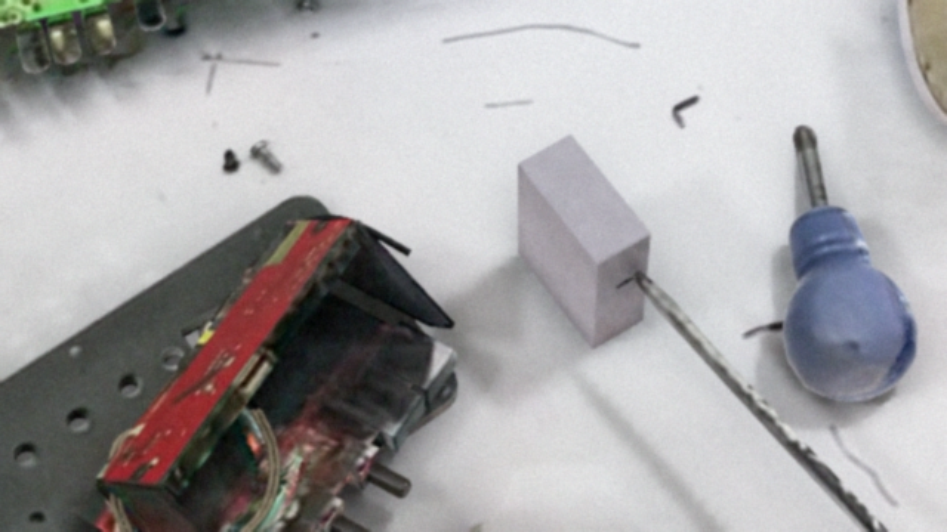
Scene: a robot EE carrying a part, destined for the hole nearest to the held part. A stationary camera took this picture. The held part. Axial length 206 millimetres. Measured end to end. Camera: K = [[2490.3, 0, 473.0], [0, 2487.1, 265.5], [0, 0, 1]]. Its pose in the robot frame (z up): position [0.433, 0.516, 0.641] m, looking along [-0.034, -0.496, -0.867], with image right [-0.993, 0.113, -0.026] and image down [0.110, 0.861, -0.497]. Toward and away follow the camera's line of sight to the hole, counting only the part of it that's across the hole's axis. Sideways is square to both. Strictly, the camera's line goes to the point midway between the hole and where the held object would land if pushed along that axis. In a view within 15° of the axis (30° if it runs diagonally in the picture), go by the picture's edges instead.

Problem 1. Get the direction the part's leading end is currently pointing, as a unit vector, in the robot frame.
[0.51, -0.86, 0.00]

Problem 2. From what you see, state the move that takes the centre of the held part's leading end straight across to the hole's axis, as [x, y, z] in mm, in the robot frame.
[2.9, 1.5, -2.5]

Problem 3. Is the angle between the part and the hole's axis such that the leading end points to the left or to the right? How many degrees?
left, 4°

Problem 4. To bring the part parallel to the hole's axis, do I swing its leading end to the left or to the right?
right
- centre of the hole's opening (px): [625, 282]
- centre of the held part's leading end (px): [635, 273]
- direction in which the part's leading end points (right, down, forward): [-0.60, -0.68, 0.41]

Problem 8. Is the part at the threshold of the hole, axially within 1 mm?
yes
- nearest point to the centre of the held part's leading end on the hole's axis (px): [626, 283]
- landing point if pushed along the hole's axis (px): [635, 272]
